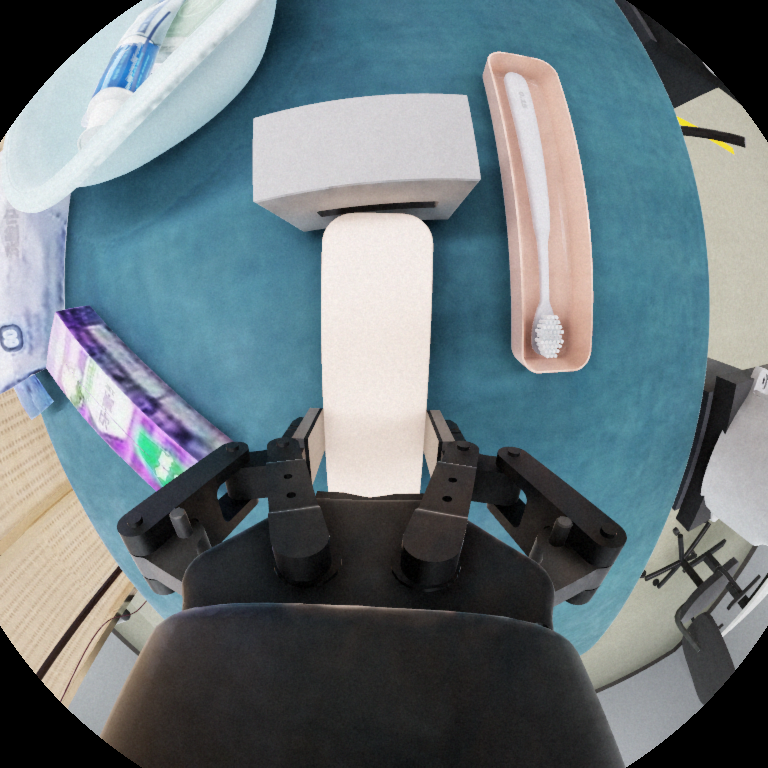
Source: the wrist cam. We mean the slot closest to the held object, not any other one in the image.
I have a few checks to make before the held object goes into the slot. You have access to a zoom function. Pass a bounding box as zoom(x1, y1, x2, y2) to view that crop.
zoom(150, 160, 620, 630)
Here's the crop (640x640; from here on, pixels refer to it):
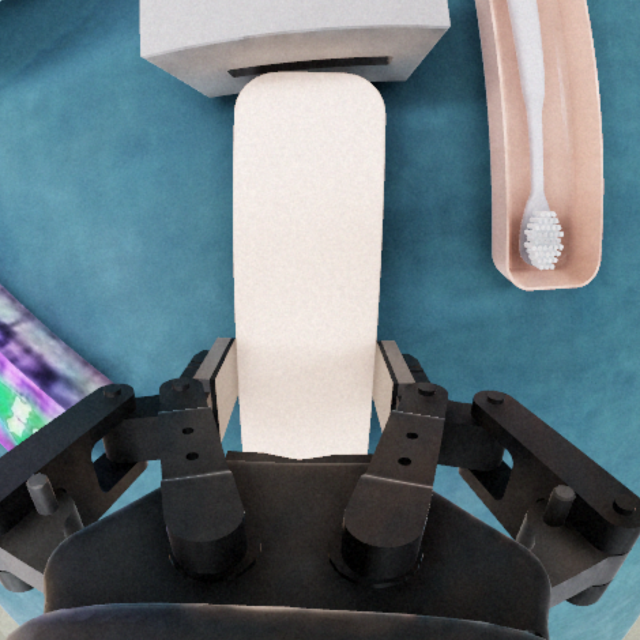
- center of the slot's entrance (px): (310, 64)
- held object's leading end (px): (310, 73)
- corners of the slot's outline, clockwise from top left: (226, 70), (394, 56), (389, 64), (233, 77)
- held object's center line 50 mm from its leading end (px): (307, 217)
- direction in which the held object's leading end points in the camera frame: [0.02, -0.96, -0.26]
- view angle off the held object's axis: 74°
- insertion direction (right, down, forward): [-0.08, -0.95, -0.29]
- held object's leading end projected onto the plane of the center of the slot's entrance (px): (309, 67)
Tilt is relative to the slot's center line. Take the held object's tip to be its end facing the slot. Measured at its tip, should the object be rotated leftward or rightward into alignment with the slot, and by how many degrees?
Leftward, 5°
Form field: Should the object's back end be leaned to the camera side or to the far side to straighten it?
The back end should be leaned 2° to the far side.
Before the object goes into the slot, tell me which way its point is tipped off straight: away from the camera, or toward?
Away
